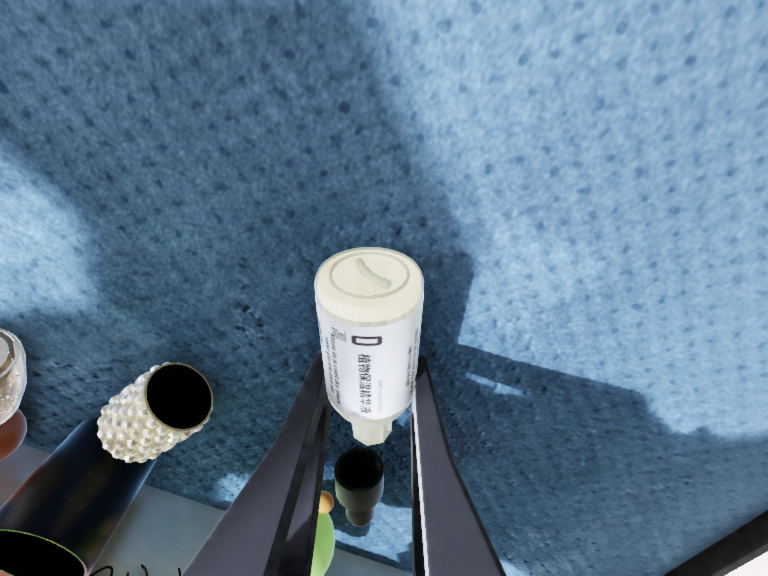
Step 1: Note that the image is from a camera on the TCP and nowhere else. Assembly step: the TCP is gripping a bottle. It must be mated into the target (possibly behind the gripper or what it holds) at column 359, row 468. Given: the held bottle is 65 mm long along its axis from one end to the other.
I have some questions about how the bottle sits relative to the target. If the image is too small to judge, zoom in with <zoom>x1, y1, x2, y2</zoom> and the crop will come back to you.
<zoom>270, 310, 490, 530</zoom>
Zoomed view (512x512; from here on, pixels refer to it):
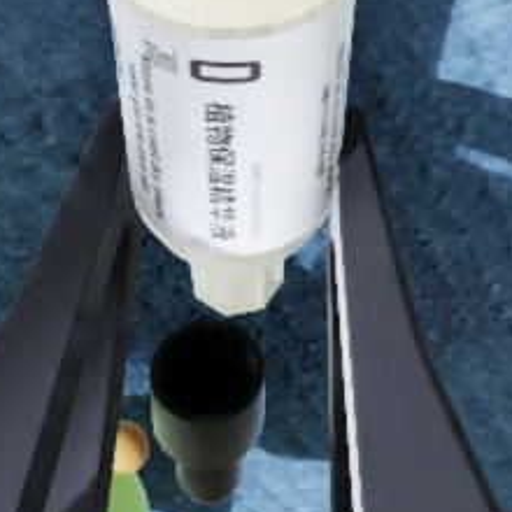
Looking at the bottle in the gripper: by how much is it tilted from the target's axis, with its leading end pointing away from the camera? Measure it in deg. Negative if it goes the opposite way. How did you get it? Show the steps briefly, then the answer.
If it were straight, the bottle would be seen about 41° from end-on
It's seen about 34° from end-on
Its rear end leans 41 - 34 = 7° toward the camera, so its leading end points away from the camera
Final answer: +7
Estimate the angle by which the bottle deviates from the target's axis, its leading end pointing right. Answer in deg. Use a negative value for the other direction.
+1
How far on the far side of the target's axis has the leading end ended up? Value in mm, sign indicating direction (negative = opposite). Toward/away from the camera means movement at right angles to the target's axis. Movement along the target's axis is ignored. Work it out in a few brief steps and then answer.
Leading end at (236,273), target at (207,369)
Gap along the axis ≈ 19.8 mm
Pushed straight in, it lands at (236,359)
Its miss has a component of 8.6 px away from the camera
Scale that way ≈ 5.64 px/mm
Offset = 8.6 / 5.64 = 1.5 mm
Final answer: +1.5
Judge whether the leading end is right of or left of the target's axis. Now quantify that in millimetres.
right, 4.6 mm
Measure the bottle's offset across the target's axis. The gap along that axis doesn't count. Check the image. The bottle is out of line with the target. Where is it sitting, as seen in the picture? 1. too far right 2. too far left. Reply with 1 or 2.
1
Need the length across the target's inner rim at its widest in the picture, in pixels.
99 px
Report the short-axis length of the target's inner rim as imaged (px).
87 px
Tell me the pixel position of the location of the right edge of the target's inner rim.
(256,367)
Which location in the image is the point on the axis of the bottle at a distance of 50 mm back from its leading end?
(232,17)
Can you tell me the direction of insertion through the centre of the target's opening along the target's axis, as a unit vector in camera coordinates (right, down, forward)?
[-0.01, 0.87, 0.49]
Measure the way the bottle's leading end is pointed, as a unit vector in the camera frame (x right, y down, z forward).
[-0.01, 0.80, 0.60]
